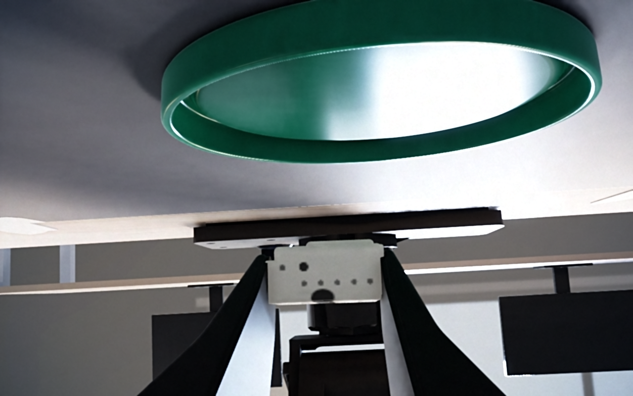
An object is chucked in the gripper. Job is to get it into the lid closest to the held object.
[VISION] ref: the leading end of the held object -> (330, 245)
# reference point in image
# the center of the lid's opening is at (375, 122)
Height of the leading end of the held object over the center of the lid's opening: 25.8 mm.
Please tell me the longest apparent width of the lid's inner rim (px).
420 px

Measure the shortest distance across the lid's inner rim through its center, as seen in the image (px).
112 px

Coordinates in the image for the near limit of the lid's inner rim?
(383, 47)

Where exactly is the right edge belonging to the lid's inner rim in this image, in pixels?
(578, 108)

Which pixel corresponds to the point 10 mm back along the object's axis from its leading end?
(331, 289)

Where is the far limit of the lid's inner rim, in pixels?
(371, 161)

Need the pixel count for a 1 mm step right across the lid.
4.6

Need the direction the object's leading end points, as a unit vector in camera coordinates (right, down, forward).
[-0.03, -0.98, 0.18]

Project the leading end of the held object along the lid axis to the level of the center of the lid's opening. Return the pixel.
(323, 135)

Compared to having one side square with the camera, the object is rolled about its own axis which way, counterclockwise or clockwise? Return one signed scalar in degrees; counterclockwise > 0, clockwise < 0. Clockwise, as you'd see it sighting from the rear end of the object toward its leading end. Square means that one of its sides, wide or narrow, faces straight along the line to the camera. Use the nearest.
2

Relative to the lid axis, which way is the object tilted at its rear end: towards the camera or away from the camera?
towards

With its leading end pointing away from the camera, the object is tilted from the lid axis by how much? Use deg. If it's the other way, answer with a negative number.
2

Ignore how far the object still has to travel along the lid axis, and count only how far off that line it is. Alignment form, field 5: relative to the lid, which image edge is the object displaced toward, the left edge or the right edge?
Left edge

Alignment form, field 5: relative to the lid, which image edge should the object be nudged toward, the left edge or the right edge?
Right edge

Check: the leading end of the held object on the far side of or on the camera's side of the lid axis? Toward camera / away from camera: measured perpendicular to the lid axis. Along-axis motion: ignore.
far side

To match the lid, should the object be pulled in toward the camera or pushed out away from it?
Pulled in
